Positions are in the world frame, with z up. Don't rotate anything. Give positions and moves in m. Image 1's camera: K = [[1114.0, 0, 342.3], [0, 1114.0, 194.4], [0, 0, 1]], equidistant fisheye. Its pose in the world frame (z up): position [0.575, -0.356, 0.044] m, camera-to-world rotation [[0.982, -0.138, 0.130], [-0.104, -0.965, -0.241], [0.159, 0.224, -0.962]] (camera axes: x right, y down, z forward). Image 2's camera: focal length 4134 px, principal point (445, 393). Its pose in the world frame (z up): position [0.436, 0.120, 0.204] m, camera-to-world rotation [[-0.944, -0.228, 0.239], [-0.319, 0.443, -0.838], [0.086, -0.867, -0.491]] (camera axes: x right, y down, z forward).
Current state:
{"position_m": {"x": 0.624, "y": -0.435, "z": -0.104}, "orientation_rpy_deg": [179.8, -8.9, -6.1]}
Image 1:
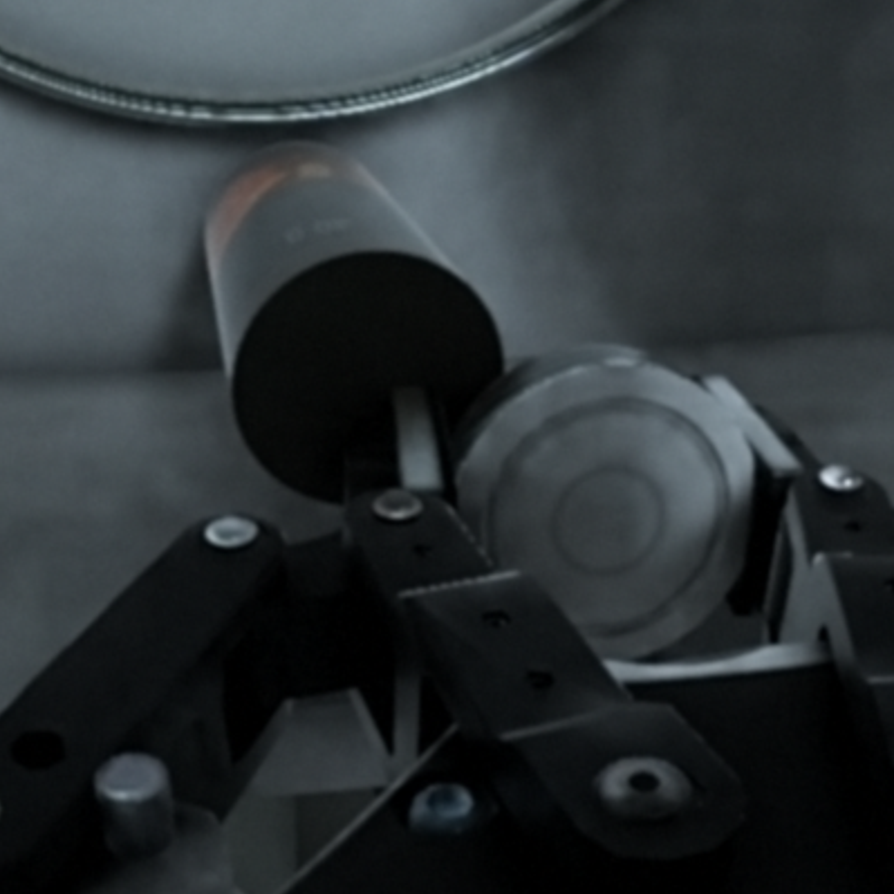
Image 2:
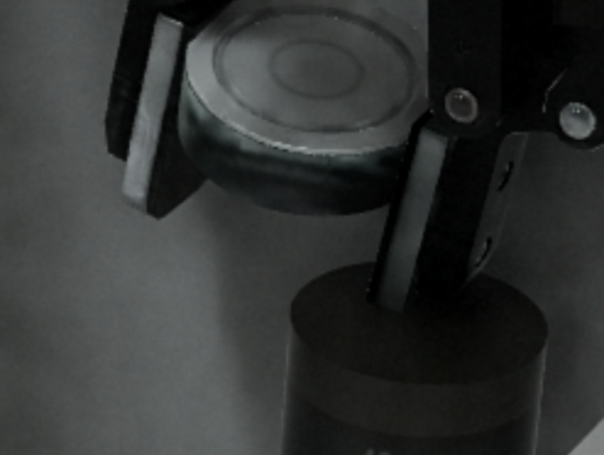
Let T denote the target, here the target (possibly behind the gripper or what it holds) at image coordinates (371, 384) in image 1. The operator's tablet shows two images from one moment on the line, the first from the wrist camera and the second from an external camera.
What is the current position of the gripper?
{"x": 0.624, "y": -0.435, "z": -0.104}
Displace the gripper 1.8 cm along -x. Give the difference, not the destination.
{"x": -0.018, "y": 0.000, "z": 0.000}
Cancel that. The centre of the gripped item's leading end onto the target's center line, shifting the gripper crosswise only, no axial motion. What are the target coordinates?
{"x": 0.600, "y": -0.424, "z": -0.104}
